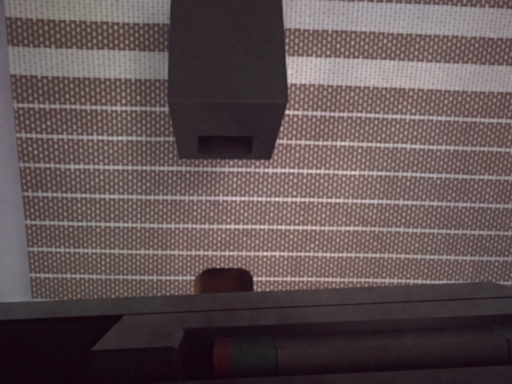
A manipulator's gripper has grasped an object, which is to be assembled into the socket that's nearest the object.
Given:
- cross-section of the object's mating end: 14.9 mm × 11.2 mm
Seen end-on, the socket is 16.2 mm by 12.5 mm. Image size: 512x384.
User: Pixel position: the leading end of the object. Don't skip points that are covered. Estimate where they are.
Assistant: (222, 270)
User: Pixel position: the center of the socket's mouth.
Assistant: (225, 145)
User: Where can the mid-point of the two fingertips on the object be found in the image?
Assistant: (225, 357)
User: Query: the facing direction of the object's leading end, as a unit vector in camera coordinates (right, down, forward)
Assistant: [-0.05, -0.94, 0.34]
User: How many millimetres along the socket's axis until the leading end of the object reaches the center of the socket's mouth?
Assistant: 34 mm
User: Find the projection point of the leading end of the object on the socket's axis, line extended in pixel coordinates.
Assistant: (226, 264)
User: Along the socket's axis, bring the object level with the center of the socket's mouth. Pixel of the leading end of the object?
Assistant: (221, 157)
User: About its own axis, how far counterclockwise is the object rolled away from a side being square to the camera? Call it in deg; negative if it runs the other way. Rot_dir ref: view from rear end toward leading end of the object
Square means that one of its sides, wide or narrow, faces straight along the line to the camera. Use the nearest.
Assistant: -17
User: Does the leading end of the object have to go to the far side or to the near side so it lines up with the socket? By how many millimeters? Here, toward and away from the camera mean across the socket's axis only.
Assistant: 8 mm to the near side
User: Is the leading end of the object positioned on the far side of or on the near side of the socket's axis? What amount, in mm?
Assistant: 8 mm to the far side
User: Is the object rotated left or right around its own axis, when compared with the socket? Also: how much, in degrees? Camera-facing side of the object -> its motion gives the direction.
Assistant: 16° right
